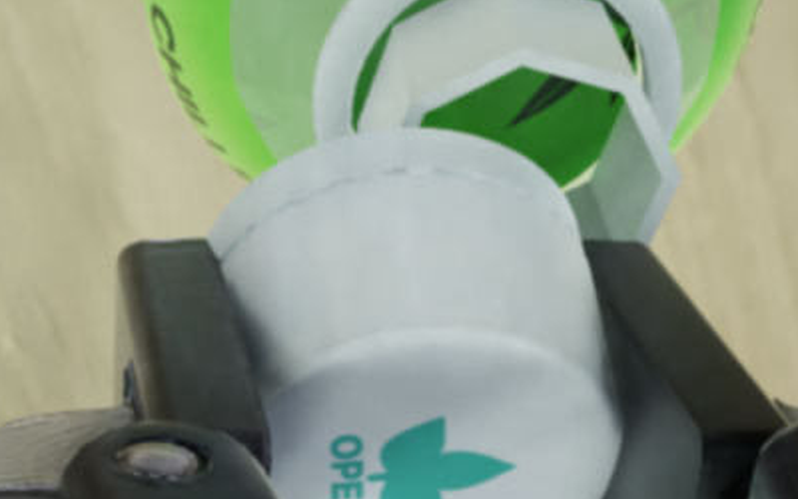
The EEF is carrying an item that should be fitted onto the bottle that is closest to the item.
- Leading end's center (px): (385, 268)
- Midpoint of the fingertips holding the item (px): (372, 352)
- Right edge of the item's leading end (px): (578, 225)
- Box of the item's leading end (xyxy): [196, 125, 577, 393]
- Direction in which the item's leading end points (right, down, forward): [0.00, -0.78, 0.63]
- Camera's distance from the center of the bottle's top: 17.7 cm
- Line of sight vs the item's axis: 46.5°
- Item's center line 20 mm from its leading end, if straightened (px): (406, 398)
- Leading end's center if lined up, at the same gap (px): (538, 243)
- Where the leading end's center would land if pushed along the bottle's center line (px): (377, 216)
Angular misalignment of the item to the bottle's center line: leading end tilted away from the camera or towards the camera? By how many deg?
Towards, 18.9°
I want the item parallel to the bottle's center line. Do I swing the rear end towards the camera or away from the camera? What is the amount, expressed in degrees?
Towards, 18.9°
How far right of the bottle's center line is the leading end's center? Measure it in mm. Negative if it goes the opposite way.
-11.8
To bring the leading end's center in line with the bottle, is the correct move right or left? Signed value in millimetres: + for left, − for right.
-11.8
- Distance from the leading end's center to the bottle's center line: 11.8 mm
